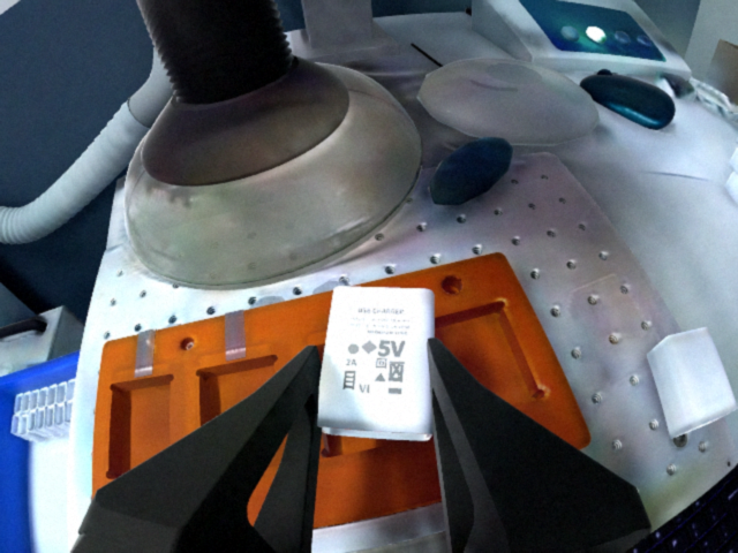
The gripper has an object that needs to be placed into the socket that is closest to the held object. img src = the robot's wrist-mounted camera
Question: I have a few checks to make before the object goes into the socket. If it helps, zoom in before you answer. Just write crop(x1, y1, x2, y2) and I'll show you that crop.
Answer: crop(250, 280, 510, 540)
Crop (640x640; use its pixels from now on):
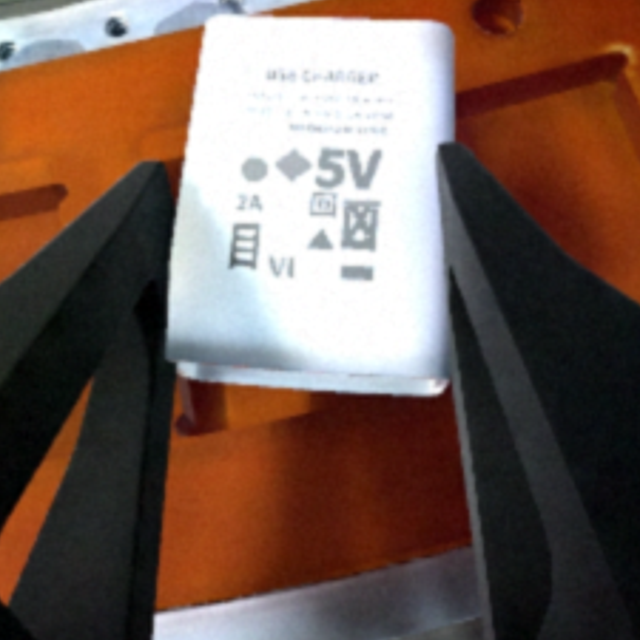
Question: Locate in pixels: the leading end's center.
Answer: (325, 230)
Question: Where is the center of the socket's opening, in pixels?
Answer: (270, 271)
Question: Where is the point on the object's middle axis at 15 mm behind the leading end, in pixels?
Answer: (318, 201)
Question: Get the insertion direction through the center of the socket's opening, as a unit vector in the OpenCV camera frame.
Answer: [0.08, 0.59, 0.80]
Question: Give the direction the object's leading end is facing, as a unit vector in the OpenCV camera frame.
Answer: [0.09, 0.49, 0.86]
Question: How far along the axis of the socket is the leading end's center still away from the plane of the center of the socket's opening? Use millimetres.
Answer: 14.5 mm
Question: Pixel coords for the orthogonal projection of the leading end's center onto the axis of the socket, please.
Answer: (260, 239)
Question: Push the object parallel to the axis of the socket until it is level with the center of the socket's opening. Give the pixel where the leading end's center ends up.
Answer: (329, 263)
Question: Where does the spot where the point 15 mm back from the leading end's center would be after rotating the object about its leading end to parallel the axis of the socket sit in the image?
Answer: (319, 188)
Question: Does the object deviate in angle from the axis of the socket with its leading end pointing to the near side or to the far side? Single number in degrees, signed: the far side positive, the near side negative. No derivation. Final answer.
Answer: 6
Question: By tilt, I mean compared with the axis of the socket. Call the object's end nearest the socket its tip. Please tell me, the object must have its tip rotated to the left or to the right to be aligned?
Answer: To the left.
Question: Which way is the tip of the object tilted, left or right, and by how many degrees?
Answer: Right, 2 degrees
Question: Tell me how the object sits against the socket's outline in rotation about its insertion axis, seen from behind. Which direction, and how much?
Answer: Clockwise, 18 degrees
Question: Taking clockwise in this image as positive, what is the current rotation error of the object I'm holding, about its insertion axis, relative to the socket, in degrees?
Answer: +18°
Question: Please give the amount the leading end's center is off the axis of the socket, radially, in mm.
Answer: 9.3 mm
